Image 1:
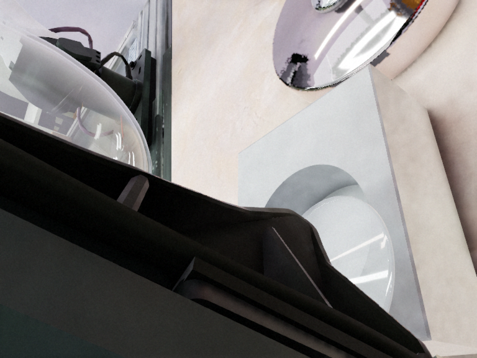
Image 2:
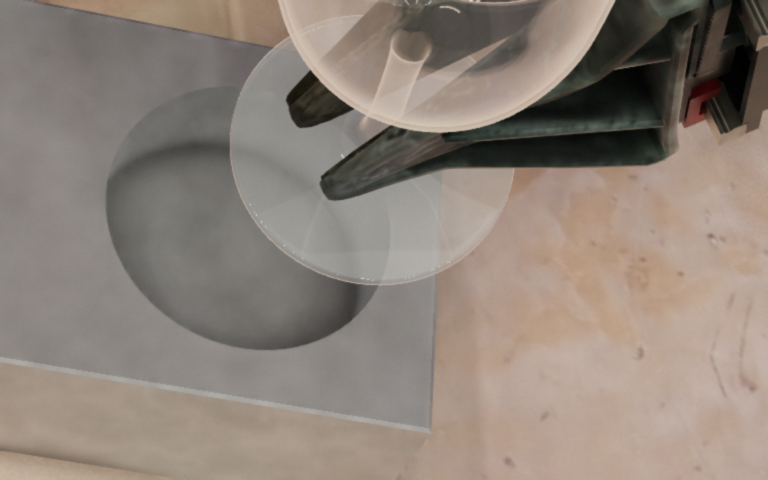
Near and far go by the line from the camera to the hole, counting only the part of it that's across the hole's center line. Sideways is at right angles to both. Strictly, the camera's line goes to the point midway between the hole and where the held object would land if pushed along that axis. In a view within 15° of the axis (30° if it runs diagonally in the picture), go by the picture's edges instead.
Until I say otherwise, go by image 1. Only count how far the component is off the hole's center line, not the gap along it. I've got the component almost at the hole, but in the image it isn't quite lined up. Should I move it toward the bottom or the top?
top

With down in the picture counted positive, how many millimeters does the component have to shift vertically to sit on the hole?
-15.6 mm

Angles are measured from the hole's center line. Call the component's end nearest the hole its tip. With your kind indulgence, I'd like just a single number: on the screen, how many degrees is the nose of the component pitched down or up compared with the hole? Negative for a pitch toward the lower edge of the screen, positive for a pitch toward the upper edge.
-4°

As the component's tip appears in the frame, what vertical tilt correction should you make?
Tip tilted up

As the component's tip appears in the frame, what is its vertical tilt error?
Tip tilted down

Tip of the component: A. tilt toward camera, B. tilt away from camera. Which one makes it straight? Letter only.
B

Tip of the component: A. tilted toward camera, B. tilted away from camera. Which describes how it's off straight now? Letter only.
A

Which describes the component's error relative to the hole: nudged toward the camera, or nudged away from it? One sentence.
It's nudged toward the camera.

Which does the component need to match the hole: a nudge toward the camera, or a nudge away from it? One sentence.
It needs a nudge away from the camera.
